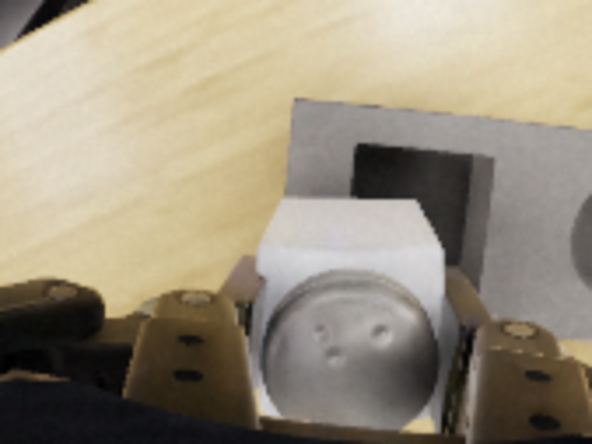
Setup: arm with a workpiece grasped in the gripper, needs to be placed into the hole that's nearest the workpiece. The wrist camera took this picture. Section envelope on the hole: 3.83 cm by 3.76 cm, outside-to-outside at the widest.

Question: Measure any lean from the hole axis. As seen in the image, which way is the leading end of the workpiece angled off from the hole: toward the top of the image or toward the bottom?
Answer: top
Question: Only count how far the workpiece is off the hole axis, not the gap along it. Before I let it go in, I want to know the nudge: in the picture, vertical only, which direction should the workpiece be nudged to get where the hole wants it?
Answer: Up
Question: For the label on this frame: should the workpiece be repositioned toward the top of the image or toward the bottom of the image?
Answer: Top
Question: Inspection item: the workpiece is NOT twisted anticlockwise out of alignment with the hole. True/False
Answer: False
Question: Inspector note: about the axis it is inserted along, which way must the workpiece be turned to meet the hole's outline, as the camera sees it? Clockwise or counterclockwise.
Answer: clockwise
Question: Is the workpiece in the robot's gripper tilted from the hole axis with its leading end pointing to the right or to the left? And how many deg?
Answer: 0°
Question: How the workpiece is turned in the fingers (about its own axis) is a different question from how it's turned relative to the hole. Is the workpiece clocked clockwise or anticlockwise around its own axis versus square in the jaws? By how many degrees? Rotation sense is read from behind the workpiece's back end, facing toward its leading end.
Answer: 6° anticlockwise
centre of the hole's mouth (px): (418, 220)
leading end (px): (348, 265)
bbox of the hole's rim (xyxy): [341, 142, 496, 295]
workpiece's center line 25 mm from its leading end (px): (348, 295)
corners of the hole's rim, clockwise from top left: (355, 142), (496, 156), (478, 295), (341, 284)
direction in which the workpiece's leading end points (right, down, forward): [-0.01, -0.16, 0.99]
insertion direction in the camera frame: [-0.01, -0.13, 0.99]
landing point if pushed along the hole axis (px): (348, 255)
